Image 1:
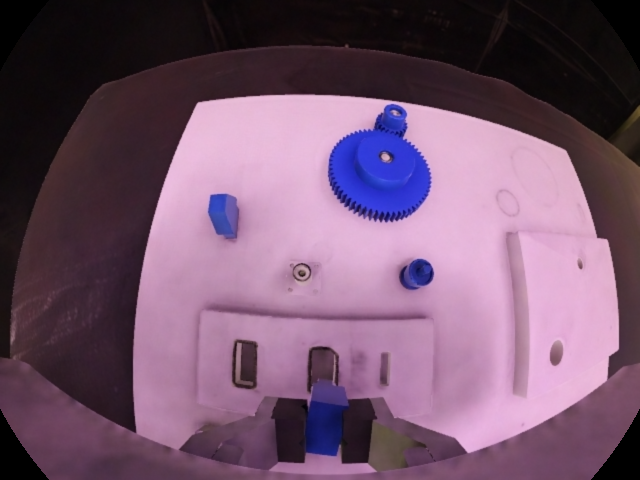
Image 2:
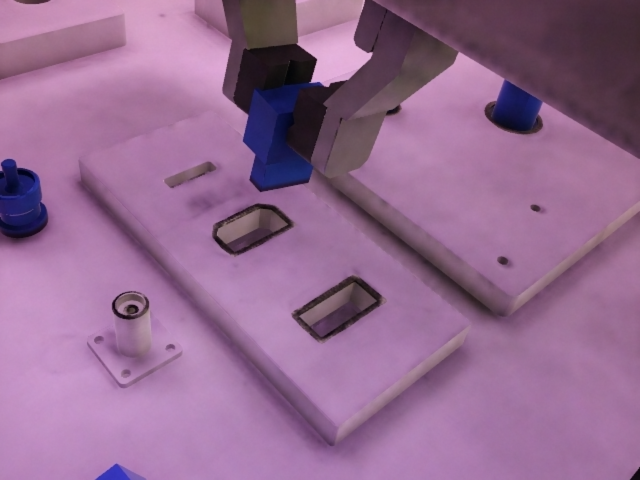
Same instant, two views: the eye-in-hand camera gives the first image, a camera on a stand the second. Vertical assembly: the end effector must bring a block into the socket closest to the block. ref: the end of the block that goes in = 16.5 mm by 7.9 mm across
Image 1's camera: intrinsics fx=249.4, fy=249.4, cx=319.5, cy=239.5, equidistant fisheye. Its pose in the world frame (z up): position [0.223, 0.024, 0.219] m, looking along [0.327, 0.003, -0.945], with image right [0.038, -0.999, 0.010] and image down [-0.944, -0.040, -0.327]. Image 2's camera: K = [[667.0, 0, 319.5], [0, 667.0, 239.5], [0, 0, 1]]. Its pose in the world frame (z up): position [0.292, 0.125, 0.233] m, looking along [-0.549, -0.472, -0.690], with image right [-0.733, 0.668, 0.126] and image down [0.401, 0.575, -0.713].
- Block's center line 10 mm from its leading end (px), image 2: (285, 149)
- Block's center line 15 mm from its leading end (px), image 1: (323, 414)
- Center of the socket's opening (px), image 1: (323, 371)
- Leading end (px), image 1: (324, 396)
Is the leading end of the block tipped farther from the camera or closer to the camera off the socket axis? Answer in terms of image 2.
Closer
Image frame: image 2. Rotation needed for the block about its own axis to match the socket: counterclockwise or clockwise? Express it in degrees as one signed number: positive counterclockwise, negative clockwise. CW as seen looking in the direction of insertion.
7
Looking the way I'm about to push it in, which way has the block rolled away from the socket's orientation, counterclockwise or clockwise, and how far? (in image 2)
Clockwise, 7°.
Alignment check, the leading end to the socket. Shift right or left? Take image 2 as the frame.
Left
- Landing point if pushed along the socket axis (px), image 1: (323, 388)
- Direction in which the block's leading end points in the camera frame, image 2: [-0.25, 0.75, 0.61]
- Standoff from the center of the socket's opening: 13.2 mm
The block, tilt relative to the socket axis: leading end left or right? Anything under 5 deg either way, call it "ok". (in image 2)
Left
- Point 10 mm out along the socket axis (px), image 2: (253, 200)
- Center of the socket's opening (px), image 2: (251, 226)
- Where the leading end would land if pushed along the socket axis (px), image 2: (273, 214)
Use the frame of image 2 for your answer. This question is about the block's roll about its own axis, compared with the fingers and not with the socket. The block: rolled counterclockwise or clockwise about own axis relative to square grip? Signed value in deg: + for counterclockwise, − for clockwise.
-9
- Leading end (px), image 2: (277, 179)
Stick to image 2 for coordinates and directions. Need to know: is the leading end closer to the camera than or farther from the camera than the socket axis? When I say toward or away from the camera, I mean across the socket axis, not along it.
Farther
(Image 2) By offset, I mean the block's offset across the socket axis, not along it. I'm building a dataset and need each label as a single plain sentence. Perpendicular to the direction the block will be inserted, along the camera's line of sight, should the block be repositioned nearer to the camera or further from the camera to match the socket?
It should be repositioned nearer to the camera.
